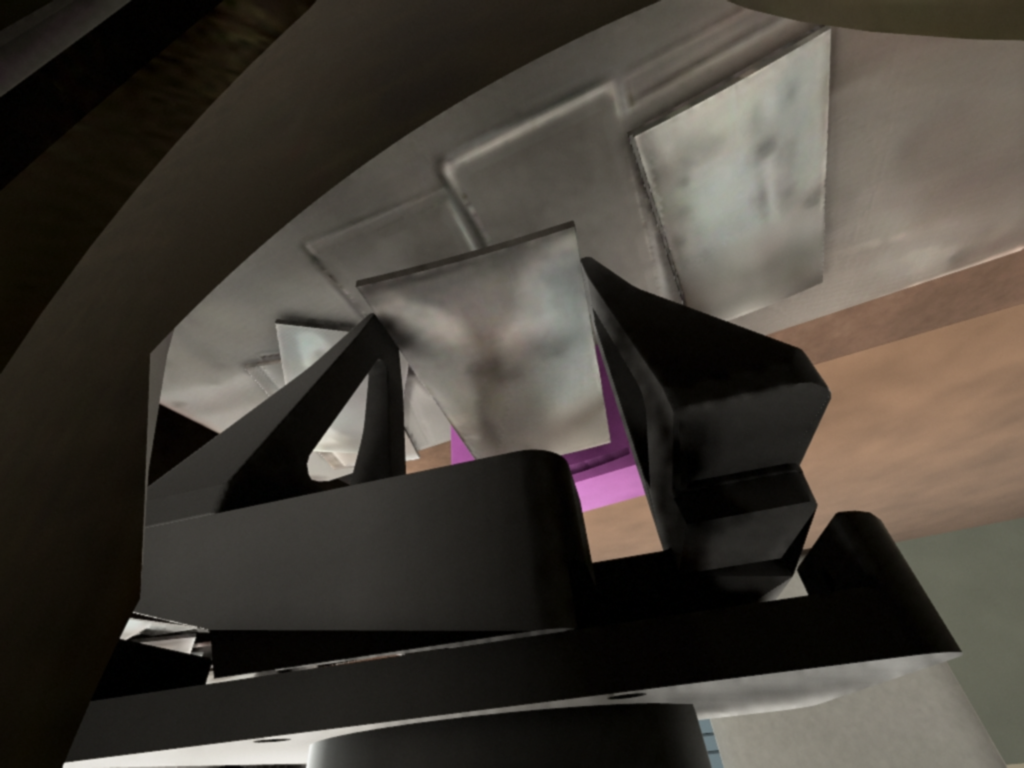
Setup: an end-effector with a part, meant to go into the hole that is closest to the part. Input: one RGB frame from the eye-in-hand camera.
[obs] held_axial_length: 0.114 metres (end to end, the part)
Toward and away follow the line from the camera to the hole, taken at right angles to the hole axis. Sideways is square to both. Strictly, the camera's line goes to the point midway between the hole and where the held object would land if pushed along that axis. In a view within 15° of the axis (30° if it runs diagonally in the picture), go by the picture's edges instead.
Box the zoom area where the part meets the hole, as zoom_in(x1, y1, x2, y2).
zoom_in(180, 90, 710, 620)
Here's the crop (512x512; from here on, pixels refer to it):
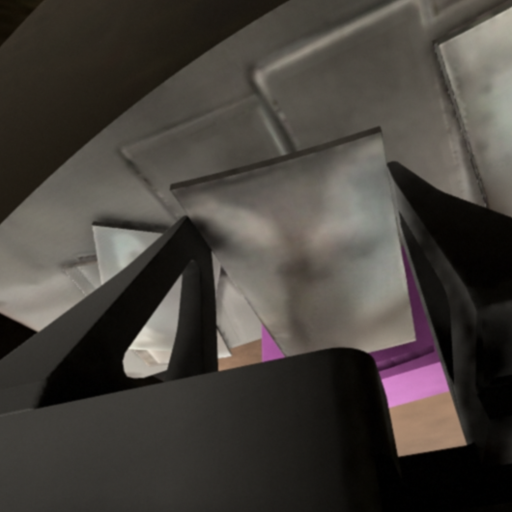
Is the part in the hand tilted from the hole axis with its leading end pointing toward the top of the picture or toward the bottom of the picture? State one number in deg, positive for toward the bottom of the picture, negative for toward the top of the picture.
+11
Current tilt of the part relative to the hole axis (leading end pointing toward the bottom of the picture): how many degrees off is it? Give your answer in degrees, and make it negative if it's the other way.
+11
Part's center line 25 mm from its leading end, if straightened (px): [329, 329]
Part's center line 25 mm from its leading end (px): [341, 325]
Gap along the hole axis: 15 mm
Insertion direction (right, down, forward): [0.45, 0.50, 0.74]
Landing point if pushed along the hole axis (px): [364, 363]
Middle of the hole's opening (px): [373, 368]
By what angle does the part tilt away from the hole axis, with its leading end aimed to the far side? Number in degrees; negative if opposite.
+6
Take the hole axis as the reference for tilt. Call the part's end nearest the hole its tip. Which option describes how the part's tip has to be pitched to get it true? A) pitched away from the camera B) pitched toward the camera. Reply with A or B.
B
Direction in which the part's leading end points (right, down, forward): [0.25, 0.58, 0.78]
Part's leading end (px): [352, 352]
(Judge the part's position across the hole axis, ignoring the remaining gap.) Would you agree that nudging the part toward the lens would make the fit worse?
No
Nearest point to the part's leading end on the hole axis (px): [361, 356]
